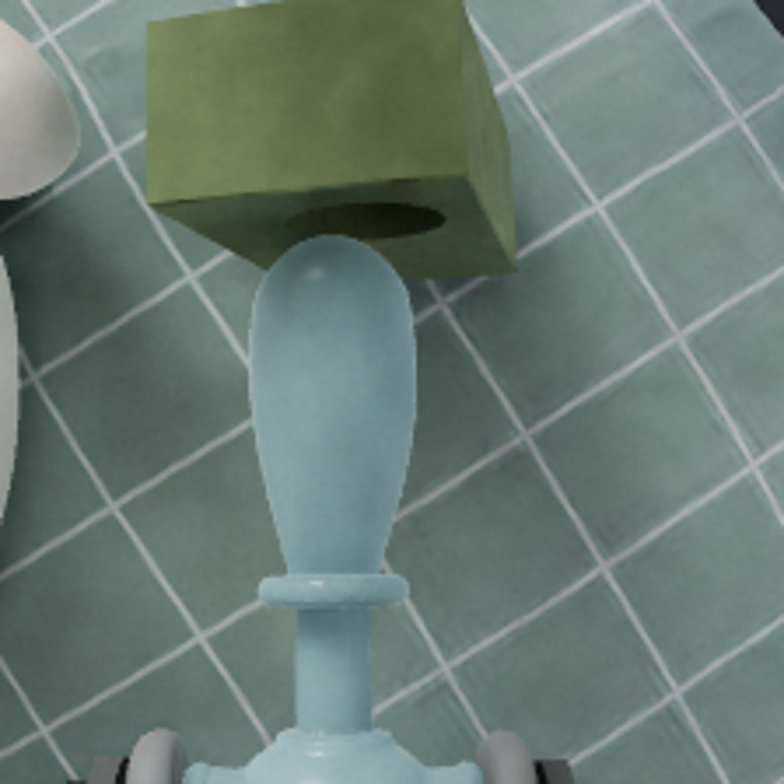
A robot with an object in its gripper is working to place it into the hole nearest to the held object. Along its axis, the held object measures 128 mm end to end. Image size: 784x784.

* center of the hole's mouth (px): (363, 222)
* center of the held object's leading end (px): (330, 238)
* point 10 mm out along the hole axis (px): (365, 275)
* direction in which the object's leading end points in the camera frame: [0.01, -0.99, 0.14]
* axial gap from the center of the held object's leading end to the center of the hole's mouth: 1.4 mm
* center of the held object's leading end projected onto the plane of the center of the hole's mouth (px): (330, 232)
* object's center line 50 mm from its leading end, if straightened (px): (337, 502)
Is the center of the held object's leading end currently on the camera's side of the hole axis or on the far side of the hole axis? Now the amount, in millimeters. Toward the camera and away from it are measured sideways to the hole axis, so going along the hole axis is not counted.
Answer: Hard to tell from this view: probably between 2.0 mm to the camera's side and 10.0 mm to the far side. I'd look again from closer, or from another side.
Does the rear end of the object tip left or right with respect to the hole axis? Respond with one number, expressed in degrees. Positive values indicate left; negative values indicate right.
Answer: 1.2
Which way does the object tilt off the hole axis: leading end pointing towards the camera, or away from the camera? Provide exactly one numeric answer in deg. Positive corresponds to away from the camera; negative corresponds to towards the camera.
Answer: 6.5
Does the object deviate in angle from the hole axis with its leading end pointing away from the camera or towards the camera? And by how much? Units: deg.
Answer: away, 6.5 degrees
